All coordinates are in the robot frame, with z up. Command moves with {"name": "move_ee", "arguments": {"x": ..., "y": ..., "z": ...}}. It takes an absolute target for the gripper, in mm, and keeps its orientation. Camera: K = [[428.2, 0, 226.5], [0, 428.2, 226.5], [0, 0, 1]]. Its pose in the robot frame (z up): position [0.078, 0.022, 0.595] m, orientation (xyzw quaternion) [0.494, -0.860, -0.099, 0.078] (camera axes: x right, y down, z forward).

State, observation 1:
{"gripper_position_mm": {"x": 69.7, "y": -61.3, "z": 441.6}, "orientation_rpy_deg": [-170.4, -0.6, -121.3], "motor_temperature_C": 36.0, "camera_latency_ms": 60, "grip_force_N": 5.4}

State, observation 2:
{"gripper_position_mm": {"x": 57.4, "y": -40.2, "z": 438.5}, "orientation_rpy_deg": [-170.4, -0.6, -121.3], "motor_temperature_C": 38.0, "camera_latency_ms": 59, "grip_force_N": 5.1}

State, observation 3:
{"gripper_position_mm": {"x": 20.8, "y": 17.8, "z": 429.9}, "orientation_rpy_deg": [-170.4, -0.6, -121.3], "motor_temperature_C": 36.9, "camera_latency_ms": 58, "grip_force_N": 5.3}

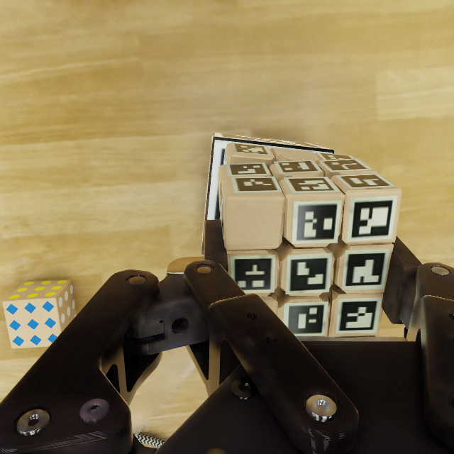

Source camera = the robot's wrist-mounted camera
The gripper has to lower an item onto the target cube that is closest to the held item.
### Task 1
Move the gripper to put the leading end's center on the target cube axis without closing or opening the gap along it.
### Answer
{"name": "move_ee", "arguments": {"x": 24.5, "y": 22.5, "z": 429.9}}
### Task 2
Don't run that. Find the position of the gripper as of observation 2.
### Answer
{"x": 57.4, "y": -40.2, "z": 438.5}
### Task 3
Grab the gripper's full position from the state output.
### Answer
{"x": 20.8, "y": 17.8, "z": 429.9}
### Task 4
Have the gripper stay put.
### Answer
{"name": "move_ee", "arguments": {"x": 20.8, "y": 17.8, "z": 429.9}}
